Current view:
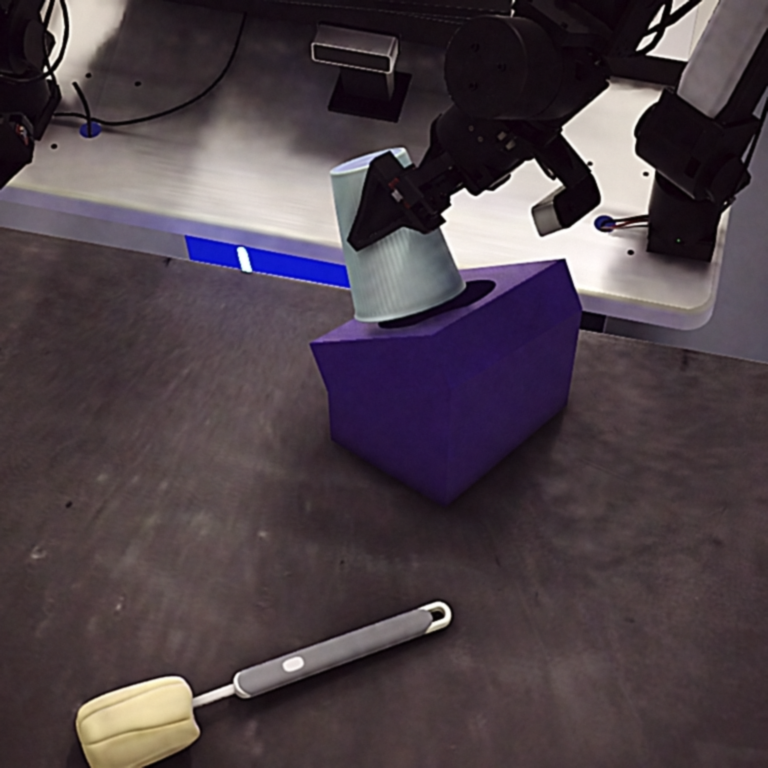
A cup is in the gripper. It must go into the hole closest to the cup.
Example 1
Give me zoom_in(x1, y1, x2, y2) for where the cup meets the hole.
zoom_in(270, 90, 550, 370)
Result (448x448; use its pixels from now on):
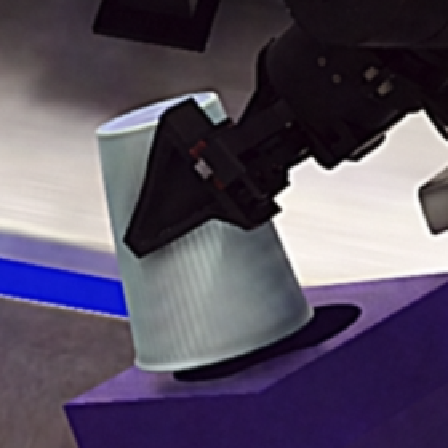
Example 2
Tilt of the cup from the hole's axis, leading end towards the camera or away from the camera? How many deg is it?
away, 1°
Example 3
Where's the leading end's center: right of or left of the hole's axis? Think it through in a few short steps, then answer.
Leading end at (225, 339), hole at (267, 341)
Gap along the axis ≈ 8.3 mm
Pushed straight in, it lands at (232, 356)
Its miss has a component of 38.1 px left
Scale that way ≈ 2.22 px/mm
Offset = 38.1 / 2.22 = 17.2 mm
=> left
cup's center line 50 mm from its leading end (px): (193, 234)
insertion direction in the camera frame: [0.34, 0.91, 0.25]
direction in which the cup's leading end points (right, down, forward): [0.29, 0.92, 0.27]
